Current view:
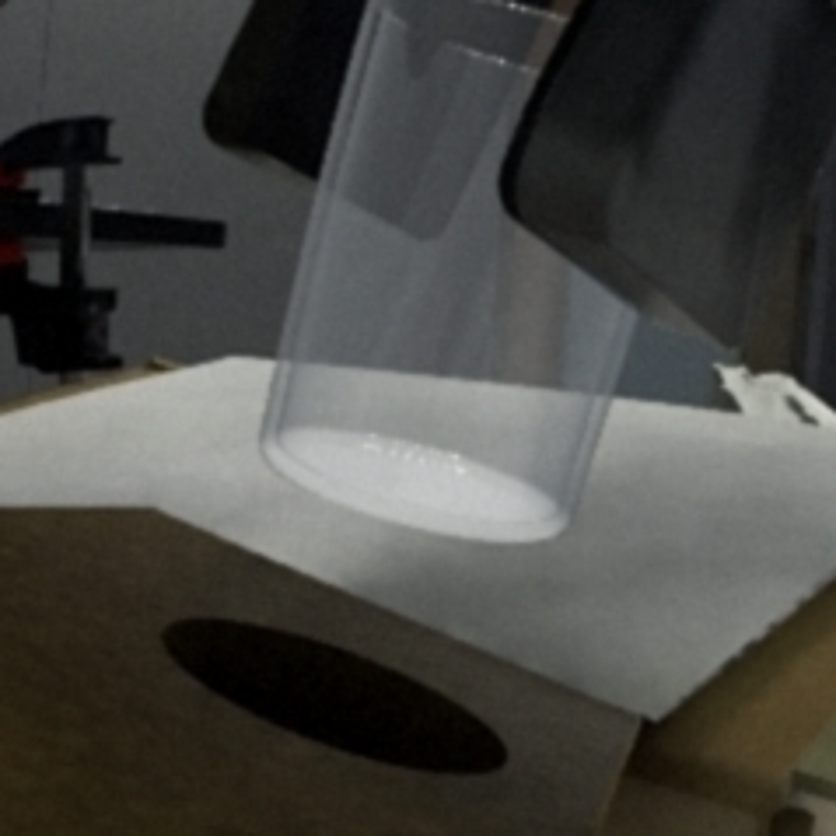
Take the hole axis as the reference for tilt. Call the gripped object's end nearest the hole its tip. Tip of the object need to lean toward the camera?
Yes
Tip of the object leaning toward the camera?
No
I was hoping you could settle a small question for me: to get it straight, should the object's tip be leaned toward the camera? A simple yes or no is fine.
Yes
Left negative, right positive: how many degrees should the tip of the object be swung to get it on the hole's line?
-6°
